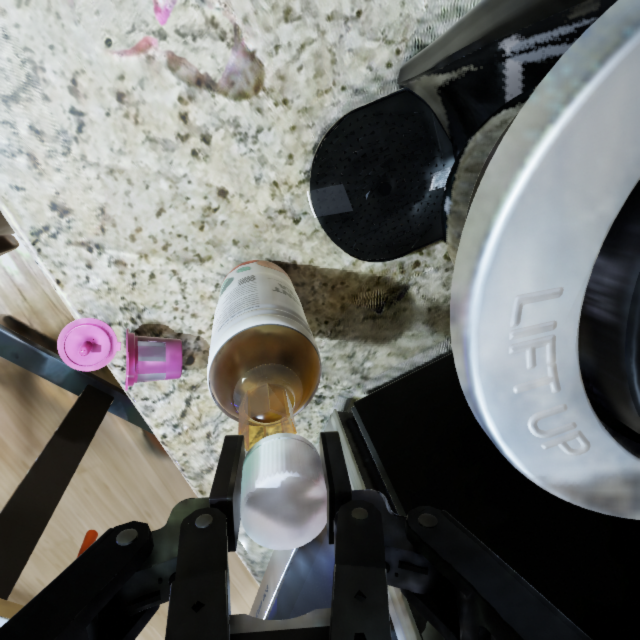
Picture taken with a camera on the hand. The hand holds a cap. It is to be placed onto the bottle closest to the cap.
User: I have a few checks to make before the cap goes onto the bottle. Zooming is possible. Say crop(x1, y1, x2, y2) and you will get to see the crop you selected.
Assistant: crop(160, 380, 380, 600)
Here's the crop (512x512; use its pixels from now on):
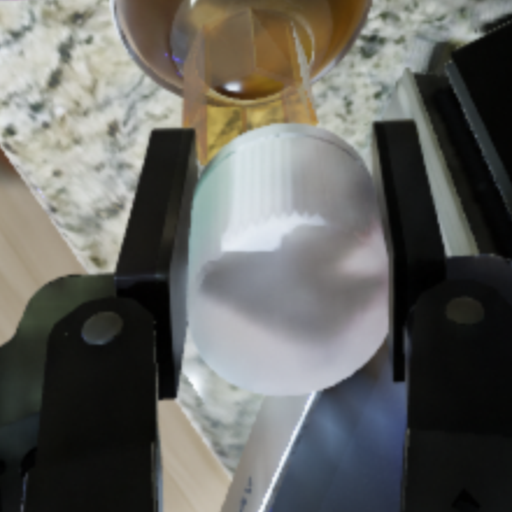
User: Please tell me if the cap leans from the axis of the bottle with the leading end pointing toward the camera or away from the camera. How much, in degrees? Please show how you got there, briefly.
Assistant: If it were straight, the cap would be seen about 42° from end-on
It's seen about 35° from end-on
Its rear end leans 42 - 35 = 7° toward the camera, so its leading end points away from the camera
So: Away, 7°
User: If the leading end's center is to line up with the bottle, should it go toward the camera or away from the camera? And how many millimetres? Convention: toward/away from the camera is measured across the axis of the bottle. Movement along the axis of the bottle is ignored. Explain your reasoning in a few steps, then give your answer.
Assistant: Leading end at x=284, y=205, bottle at x=251, y=124
Gap along the axis ≈ 26.4 mm
Pushed straight on, it lands at x=271, y=109
Its miss has a component of 12.1 px toward the camera
Scale that way ≈ 4.33 px/mm
Offset = 12.1 / 4.33 = 2.8 mm
So: Away, 2.8 mm
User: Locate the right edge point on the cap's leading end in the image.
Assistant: x=375, y=191
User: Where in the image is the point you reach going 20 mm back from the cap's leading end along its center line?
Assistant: x=293, y=289
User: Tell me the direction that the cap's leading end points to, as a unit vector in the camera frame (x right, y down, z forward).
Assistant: [-0.16, -0.26, 0.95]
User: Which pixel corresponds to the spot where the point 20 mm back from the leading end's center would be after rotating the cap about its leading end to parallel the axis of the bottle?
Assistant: x=296, y=301
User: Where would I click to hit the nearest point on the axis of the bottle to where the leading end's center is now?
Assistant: x=260, y=223
